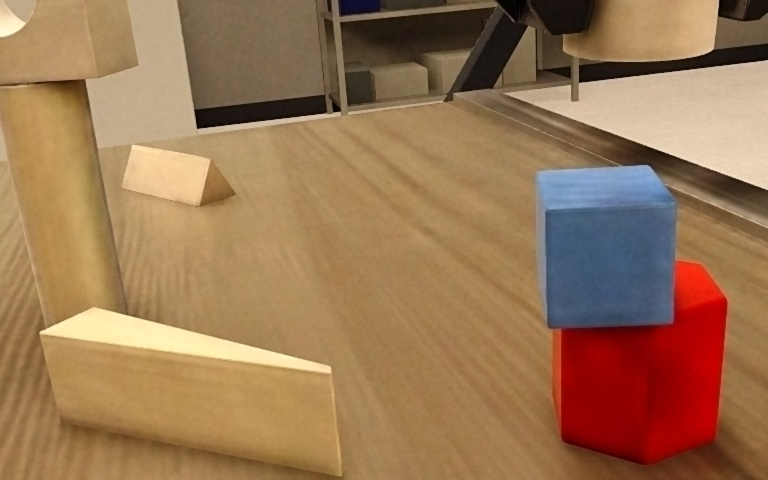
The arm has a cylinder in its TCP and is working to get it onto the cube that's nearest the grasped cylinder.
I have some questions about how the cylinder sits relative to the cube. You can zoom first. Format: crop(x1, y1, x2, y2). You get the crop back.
crop(338, 0, 768, 430)
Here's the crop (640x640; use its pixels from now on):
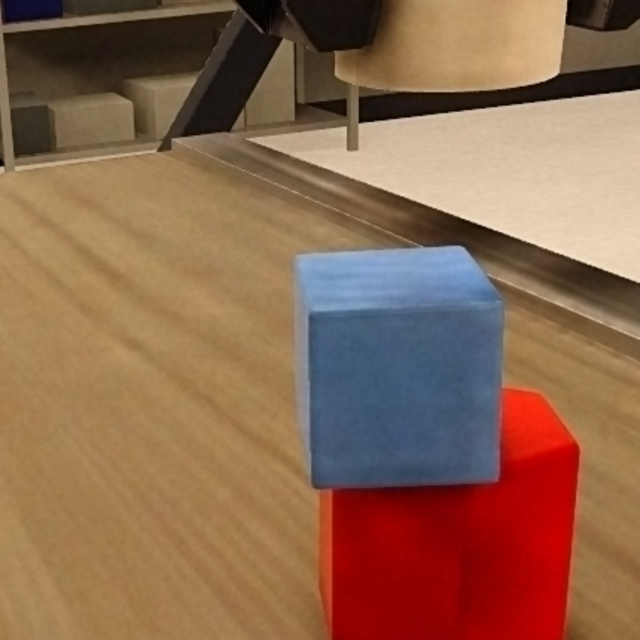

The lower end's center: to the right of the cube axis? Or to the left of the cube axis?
Right

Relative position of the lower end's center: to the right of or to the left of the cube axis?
Right

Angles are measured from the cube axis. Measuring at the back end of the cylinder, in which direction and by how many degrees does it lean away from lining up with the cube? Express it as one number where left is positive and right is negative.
-2°

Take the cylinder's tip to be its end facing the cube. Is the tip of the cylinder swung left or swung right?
It's swung left.

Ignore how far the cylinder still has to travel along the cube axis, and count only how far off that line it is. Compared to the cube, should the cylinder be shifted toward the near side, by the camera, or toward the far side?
Toward the far side, 11.3 mm.

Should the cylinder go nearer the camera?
No

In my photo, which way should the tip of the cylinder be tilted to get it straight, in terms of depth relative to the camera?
Toward the camera

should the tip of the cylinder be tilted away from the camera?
no
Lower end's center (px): x=443, y=71
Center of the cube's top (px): x=392, y=274
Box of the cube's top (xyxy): [290, 243, 512, 309]
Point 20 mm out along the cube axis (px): x=394, y=143
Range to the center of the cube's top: 19.6 cm
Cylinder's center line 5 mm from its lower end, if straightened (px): x=444, y=33
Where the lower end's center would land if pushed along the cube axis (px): x=437, y=296
